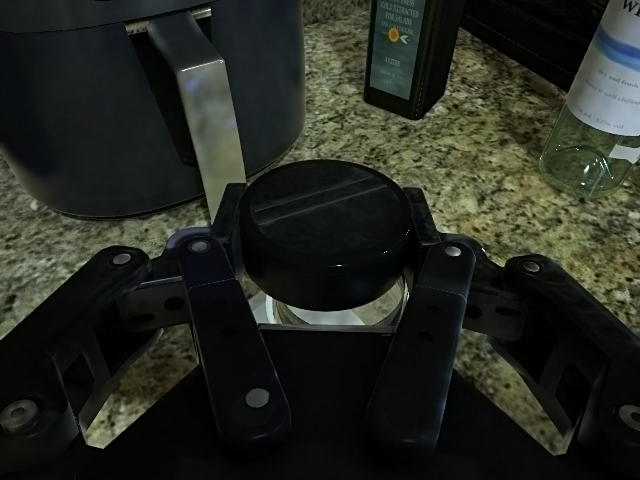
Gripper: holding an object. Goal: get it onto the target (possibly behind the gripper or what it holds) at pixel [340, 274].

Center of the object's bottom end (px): (323, 250)
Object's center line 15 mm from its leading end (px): (325, 215)
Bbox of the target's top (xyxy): [272, 224, 409, 334]
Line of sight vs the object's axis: 47°
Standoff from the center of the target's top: 12.4 mm
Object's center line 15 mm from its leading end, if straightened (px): (324, 219)
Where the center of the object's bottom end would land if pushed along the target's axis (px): (323, 272)
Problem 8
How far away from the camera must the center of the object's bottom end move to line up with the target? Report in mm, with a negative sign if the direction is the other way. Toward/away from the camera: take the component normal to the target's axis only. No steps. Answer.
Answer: -0.7
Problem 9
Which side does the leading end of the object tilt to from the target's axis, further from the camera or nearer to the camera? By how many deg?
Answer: Nearer, 7°
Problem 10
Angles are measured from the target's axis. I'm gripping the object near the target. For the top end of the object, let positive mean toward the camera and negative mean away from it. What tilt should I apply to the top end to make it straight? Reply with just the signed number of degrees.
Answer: 7
